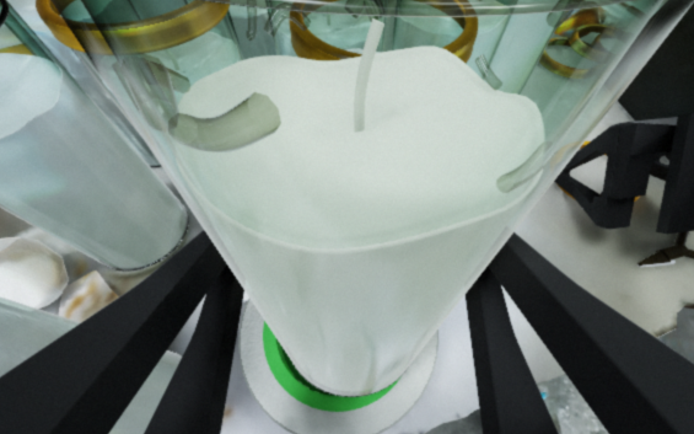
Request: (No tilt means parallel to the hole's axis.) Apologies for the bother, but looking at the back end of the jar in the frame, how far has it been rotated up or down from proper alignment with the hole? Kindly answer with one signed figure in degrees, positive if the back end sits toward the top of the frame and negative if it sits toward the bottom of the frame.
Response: +6°
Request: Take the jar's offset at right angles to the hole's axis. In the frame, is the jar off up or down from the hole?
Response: down
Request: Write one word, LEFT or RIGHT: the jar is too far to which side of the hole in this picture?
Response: RIGHT
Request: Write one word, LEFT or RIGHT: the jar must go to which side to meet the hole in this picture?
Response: LEFT
